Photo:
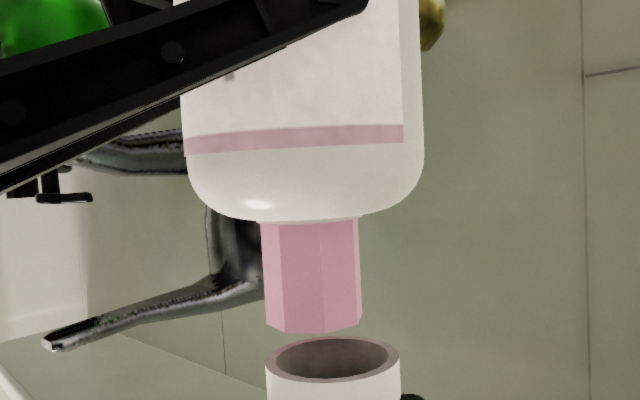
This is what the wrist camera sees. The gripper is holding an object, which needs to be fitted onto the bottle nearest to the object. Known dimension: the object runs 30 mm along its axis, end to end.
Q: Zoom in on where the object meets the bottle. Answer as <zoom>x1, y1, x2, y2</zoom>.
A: <zoom>270, 170, 500, 400</zoom>
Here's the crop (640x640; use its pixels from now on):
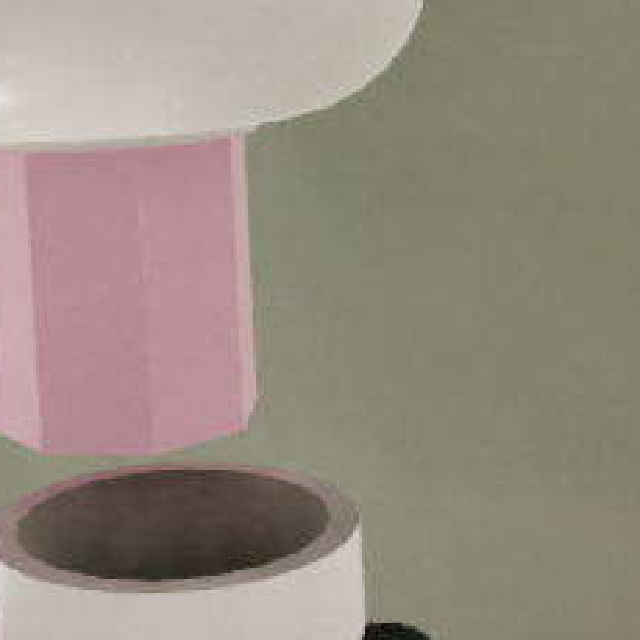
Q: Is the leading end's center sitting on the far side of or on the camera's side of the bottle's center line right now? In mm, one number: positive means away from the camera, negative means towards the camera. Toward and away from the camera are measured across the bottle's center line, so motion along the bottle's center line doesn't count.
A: -8
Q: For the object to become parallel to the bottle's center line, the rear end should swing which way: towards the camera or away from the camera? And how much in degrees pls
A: 1 degree away
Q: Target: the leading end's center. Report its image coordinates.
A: (172, 519)
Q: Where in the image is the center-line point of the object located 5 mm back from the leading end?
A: (176, 596)
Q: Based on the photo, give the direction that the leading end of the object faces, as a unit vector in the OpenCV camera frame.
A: [-0.06, -1.00, -0.05]
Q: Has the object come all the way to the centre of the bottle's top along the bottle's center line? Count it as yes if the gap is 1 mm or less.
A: No
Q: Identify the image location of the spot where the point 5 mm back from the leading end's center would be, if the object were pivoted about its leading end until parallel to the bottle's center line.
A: (176, 595)
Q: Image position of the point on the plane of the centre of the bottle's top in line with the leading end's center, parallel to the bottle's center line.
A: (168, 447)
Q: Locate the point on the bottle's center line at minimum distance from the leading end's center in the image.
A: (130, 480)
